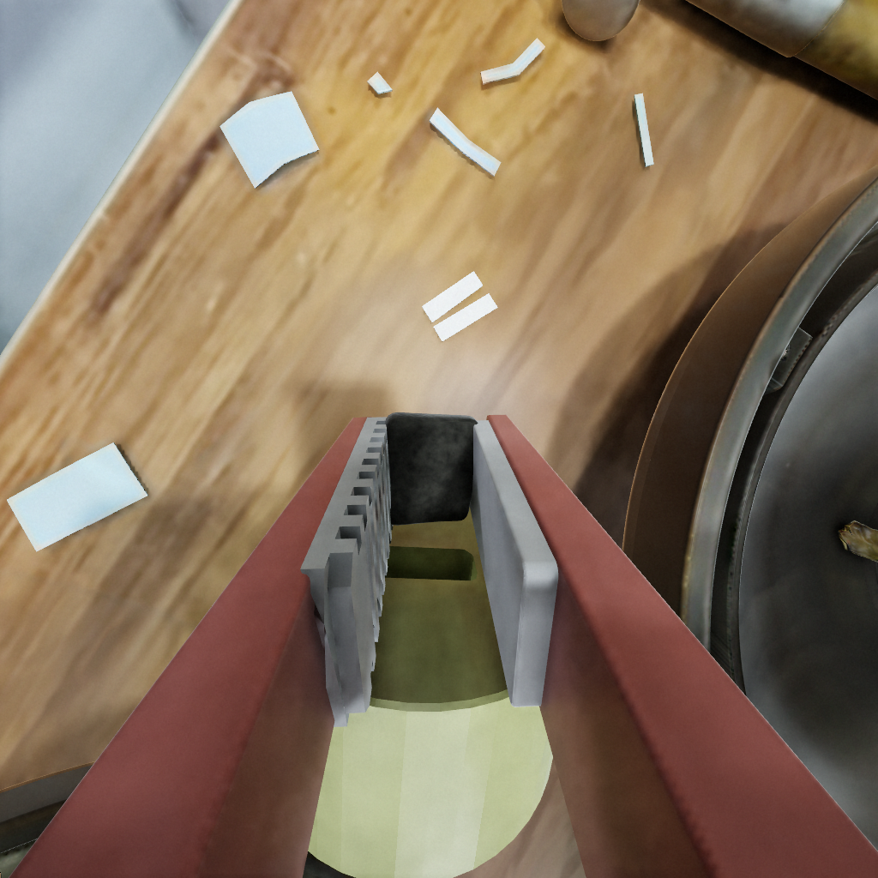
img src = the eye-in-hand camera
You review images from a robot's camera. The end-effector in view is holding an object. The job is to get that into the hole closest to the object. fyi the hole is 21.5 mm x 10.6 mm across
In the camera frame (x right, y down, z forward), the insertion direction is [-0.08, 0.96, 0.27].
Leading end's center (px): (427, 520)
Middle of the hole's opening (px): (421, 562)
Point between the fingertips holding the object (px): (431, 464)
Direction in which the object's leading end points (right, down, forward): [-0.08, 0.93, 0.36]
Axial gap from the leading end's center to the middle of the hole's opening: 8.2 mm
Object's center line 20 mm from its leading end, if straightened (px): (435, 420)
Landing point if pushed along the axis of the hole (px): (424, 557)

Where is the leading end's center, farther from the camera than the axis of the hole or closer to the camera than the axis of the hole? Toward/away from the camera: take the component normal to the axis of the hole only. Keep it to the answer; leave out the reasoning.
Farther

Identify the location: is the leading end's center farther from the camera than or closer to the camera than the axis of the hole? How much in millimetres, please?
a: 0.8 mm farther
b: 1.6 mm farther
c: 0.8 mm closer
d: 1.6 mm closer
b

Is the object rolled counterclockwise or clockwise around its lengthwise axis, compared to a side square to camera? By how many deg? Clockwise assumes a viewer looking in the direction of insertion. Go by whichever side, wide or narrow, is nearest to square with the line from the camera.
Counterclockwise, 11.4°

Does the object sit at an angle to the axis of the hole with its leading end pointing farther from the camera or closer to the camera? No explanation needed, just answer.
Farther

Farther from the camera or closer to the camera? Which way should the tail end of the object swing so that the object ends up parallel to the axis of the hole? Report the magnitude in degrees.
Farther, 5.5°

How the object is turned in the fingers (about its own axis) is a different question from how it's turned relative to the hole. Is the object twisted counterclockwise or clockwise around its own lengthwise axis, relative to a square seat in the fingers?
Counterclockwise

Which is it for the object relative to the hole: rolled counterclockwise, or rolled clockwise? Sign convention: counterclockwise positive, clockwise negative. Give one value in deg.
7.8

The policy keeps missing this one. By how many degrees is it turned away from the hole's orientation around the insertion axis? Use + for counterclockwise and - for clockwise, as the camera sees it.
7.8°

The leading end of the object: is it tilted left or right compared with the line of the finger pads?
Left
